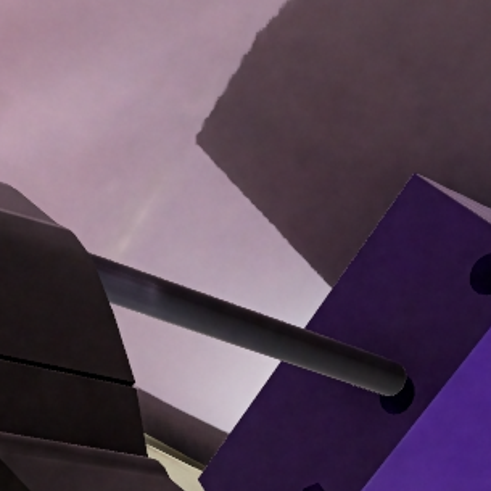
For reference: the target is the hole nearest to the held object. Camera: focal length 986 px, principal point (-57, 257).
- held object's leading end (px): (393, 379)
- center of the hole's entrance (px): (396, 393)
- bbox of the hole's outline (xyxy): [379, 373, 414, 414]
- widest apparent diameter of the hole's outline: 42 px
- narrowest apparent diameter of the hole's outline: 34 px
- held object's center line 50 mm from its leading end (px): (216, 318)
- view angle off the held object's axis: 43 degrees
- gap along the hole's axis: 5.8 mm
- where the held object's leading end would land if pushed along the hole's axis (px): (412, 386)

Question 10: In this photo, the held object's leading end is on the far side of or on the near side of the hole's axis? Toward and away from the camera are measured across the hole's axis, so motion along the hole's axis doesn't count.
near side
